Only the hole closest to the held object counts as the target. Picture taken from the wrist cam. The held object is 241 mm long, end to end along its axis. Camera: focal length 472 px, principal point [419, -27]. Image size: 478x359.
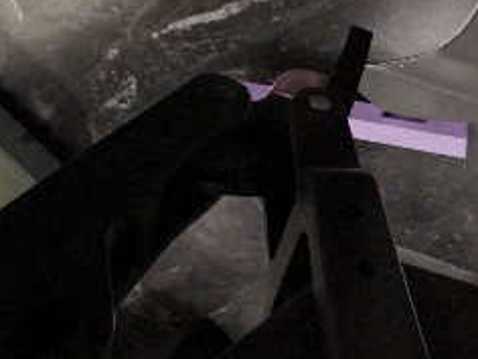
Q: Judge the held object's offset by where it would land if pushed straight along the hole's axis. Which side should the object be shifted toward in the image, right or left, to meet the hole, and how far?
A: Right, 4.5 mm
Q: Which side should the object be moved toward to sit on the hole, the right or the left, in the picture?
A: right
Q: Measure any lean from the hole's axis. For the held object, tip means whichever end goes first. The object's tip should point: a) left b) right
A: b
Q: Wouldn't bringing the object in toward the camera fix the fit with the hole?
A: Yes
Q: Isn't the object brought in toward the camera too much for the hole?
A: No
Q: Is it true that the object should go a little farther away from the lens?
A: No
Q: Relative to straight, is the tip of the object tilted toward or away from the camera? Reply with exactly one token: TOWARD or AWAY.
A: AWAY
